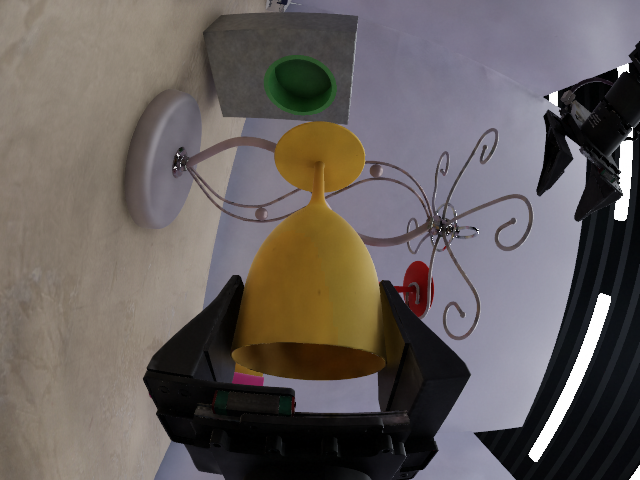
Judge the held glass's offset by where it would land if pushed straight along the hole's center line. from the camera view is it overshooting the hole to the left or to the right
to the right
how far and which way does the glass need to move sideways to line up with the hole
38 mm left
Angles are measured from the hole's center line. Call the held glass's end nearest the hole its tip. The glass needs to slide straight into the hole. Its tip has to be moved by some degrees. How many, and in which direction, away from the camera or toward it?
7 degrees, toward the camera.
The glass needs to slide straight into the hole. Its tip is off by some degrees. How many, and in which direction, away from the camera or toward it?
7 degrees, away from the camera.
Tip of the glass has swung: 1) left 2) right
1
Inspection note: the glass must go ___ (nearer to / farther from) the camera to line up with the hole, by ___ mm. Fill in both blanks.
Farther from, 31 mm
